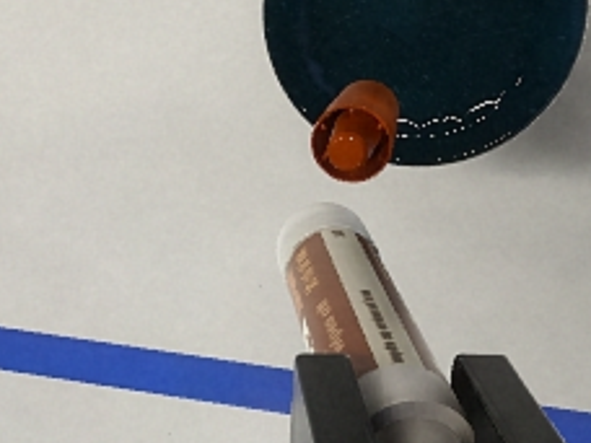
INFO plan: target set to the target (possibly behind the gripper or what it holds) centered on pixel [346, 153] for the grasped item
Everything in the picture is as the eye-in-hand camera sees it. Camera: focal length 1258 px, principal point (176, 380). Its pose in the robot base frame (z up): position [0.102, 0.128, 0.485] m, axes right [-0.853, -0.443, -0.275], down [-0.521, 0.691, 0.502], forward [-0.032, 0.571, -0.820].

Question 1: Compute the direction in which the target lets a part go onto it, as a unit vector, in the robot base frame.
[0.00, 0.00, -1.00]
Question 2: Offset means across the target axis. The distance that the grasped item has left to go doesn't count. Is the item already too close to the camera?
No
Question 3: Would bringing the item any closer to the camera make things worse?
No
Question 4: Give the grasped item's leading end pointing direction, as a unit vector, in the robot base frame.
[0.19, 0.26, -0.95]
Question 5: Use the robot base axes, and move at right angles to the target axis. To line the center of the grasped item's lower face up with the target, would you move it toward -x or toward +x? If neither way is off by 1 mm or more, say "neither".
+x
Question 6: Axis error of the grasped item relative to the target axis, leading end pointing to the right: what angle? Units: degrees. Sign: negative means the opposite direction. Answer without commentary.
-13.1
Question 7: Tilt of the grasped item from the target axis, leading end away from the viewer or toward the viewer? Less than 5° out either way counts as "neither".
away
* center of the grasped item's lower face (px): (322, 246)
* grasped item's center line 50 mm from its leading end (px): (361, 340)
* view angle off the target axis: 22.4°
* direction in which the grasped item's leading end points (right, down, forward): [-0.02, -0.39, 0.92]
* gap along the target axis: 37 mm
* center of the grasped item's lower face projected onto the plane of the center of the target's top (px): (353, 175)
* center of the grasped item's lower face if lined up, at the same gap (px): (315, 222)
